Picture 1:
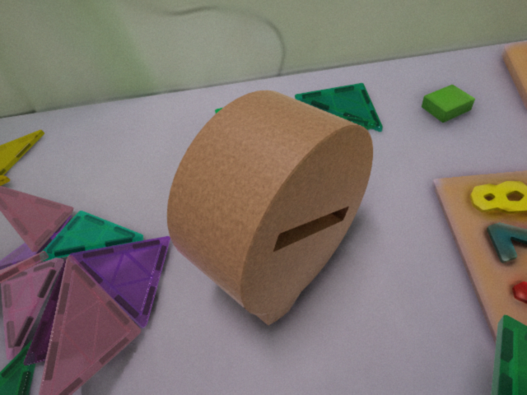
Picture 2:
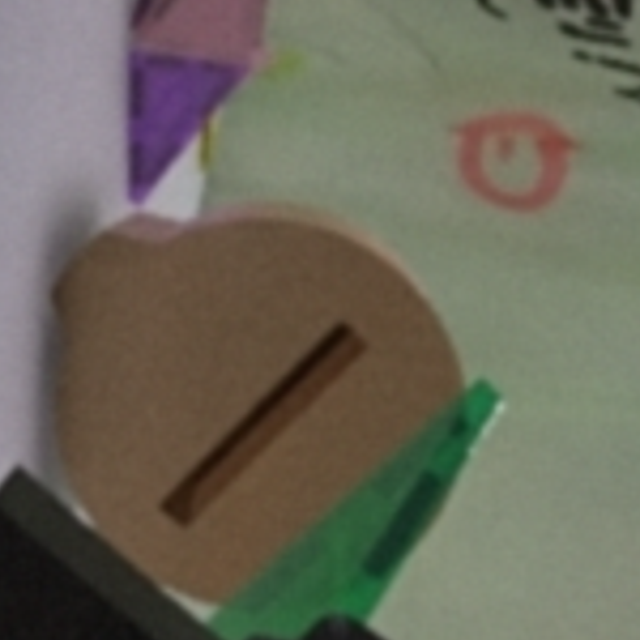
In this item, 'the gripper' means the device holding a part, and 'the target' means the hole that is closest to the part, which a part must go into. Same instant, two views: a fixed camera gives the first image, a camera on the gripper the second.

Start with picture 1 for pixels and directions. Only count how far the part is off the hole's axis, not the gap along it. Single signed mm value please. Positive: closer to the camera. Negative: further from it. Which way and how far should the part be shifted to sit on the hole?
-24.5
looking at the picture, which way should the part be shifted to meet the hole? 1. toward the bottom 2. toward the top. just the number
2
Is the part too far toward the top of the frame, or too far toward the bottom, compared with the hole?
Too far toward the bottom
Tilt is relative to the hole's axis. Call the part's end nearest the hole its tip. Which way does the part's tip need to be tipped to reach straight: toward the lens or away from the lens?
Away from the lens, by 3°.
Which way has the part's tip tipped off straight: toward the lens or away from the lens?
Toward the lens, by 3°.
